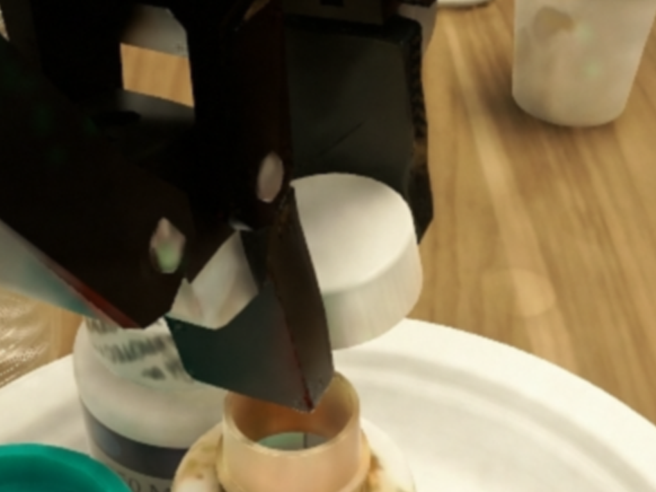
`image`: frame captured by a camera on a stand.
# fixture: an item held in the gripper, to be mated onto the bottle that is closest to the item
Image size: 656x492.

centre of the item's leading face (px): [333, 287]
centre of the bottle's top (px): [291, 404]
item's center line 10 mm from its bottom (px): [322, 236]
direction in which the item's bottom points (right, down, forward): [0.11, 0.64, 0.76]
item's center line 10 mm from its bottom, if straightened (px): [333, 232]
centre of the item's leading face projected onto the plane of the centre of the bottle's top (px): [331, 372]
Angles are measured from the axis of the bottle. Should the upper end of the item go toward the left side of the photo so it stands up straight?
No
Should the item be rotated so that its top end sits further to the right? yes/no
yes
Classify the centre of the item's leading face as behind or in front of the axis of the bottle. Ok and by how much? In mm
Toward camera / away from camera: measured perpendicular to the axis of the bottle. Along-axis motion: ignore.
7.4 mm behind
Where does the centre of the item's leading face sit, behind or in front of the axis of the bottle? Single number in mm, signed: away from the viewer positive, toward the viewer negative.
7.4
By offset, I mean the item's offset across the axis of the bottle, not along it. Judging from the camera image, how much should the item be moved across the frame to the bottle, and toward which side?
6.4 mm toward the left
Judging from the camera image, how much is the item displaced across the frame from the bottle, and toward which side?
6.4 mm toward the right
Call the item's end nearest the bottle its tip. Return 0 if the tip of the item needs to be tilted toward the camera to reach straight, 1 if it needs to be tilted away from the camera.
0
